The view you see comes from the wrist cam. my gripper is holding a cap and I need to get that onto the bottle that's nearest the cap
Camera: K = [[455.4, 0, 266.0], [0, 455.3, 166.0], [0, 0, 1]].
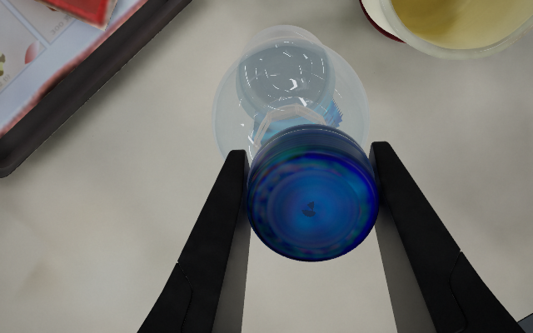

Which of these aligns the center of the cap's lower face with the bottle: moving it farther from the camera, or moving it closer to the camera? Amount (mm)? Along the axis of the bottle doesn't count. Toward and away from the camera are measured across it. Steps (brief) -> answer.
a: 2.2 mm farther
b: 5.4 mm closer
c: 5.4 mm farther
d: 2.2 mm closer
Leading end at (309, 180), bottle at (293, 150)
Gap along the axis ≈ 34.3 mm
Pushed straight on, it lands at (302, 142)
Its miss has a component of 6.1 px closer to the camera
Scale that way ≈ 2.82 px/mm
Offset = 6.1 / 2.82 = 2.2 mm
Final answer: a
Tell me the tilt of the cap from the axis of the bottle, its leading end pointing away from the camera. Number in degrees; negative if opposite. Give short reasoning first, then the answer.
If it were straight, the cap would be seen about 22° from end-on
It's seen about 28° from end-on
Its rear end leans 28 - 22 = 6° farther from the camera, so its leading end points closer to the camera
Final answer: -6
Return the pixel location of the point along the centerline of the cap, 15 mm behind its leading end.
(312, 209)
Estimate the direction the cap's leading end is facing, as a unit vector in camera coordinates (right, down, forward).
[0.04, -0.44, 0.90]
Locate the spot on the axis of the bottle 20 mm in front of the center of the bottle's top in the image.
(296, 170)
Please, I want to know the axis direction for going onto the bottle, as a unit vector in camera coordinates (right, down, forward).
[0.02, -0.34, 0.94]
